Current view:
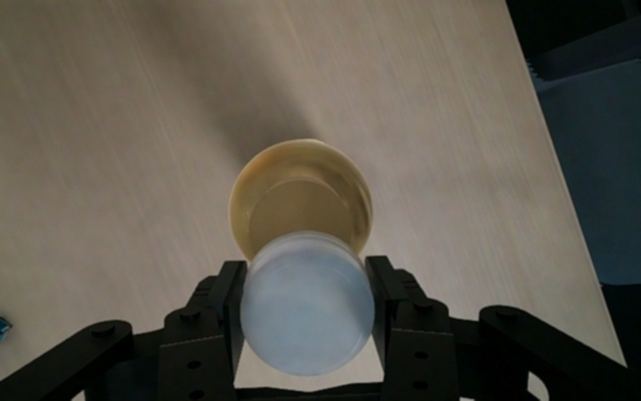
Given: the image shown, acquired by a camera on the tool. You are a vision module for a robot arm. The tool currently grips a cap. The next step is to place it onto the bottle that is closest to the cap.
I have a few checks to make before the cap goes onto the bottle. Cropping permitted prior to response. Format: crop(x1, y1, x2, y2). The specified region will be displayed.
crop(110, 71, 440, 401)
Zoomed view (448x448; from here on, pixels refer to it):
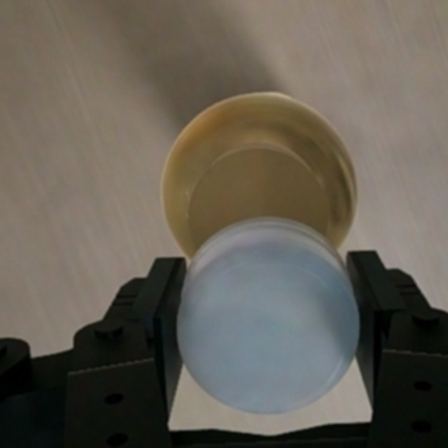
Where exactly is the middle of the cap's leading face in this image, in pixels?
(267, 297)
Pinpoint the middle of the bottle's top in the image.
(258, 218)
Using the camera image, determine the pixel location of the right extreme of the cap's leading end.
(351, 296)
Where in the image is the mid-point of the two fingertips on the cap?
(268, 299)
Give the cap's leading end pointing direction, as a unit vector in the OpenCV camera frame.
[-0.05, -0.19, 0.98]
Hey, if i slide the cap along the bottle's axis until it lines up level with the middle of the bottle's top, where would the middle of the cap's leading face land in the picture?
(267, 289)
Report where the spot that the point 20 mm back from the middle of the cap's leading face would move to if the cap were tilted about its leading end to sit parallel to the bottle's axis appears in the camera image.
(267, 326)
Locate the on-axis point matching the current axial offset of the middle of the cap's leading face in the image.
(258, 223)
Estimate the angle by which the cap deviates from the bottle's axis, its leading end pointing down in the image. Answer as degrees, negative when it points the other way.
-5
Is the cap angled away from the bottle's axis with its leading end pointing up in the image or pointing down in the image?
Up
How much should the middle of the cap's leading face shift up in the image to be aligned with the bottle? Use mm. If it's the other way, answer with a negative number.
18.4
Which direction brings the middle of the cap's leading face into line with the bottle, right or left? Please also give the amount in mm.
Left, 2.2 mm
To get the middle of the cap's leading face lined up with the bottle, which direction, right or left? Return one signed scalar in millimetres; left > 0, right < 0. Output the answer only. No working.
2.2
